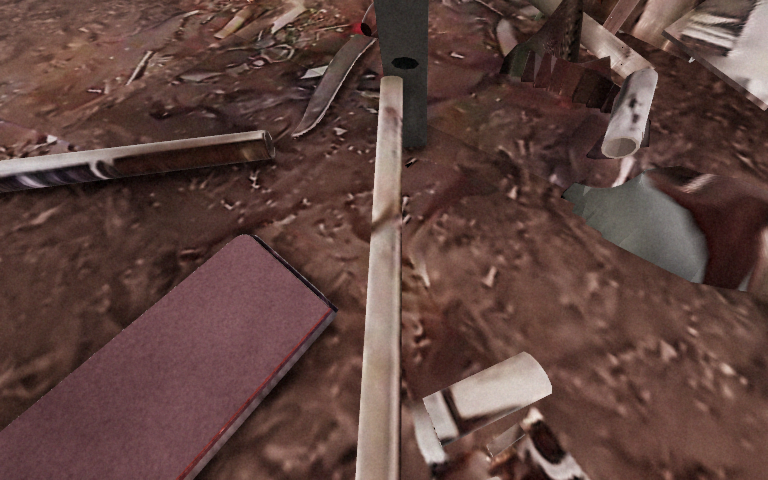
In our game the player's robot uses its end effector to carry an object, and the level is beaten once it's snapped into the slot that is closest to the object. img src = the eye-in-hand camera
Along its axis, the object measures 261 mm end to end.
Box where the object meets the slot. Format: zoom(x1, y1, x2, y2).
zoom(320, 30, 420, 130)
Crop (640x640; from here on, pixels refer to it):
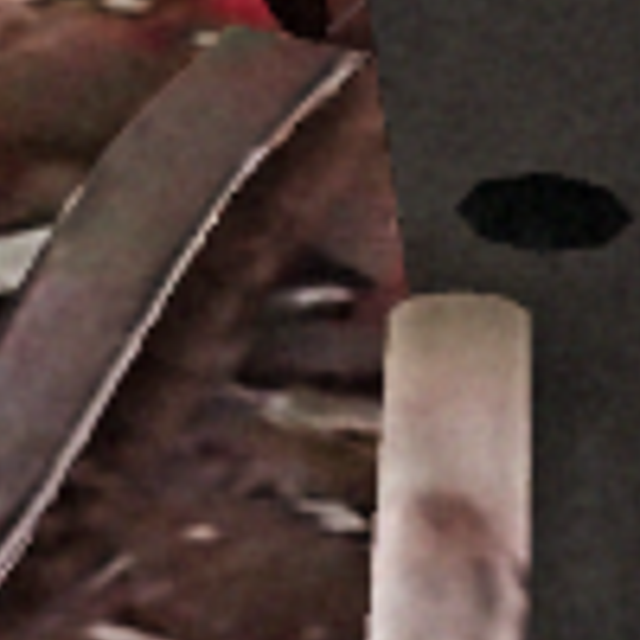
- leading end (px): (458, 313)
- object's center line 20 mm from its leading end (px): (454, 443)
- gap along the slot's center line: 0.0011 m
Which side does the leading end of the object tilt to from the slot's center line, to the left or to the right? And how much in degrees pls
0 degrees
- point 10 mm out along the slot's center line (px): (544, 276)
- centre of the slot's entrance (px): (544, 213)
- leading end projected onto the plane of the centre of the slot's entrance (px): (459, 306)
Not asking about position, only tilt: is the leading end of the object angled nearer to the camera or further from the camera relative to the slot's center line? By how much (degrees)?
0 degrees
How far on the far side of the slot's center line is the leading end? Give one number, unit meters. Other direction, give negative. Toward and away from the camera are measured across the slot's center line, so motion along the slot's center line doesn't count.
0.0085
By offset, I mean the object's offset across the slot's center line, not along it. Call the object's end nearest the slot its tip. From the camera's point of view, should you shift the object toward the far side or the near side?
The near side
